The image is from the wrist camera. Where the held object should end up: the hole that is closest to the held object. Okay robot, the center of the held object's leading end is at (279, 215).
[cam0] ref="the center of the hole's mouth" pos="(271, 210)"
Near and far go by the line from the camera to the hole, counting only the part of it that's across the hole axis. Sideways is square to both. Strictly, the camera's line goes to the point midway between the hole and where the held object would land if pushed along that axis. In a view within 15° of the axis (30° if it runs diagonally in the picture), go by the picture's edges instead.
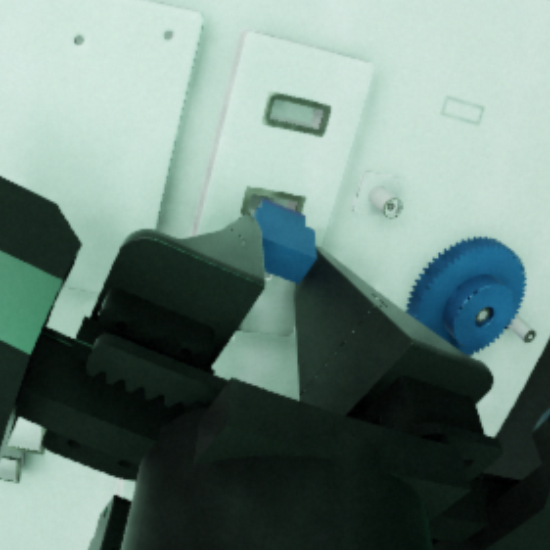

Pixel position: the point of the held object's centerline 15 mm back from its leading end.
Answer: (279, 239)

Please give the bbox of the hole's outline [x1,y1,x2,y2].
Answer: [248, 194, 297, 224]

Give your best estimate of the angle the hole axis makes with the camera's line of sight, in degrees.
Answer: 26

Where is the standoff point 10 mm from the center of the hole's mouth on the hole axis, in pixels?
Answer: (277, 220)

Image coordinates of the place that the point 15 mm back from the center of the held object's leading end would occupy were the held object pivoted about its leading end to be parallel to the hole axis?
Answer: (290, 232)

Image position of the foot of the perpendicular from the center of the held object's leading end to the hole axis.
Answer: (279, 222)

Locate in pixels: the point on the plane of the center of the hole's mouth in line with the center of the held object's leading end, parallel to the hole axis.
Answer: (272, 202)

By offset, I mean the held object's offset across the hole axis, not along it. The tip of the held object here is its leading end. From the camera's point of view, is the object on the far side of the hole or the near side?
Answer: The near side

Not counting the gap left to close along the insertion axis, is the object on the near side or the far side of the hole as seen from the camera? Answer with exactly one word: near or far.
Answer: near

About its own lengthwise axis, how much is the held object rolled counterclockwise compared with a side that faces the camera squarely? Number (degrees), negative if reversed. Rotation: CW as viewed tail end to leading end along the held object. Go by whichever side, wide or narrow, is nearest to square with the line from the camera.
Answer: -24

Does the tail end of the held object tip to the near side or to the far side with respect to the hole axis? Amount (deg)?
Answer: 1° to the far side

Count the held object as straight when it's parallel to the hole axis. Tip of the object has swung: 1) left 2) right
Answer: 2

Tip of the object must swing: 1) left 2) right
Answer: 1

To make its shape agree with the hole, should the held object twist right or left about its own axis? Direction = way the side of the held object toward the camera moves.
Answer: Left

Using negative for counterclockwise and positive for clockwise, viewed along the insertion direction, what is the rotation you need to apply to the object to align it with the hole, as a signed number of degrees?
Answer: -6°
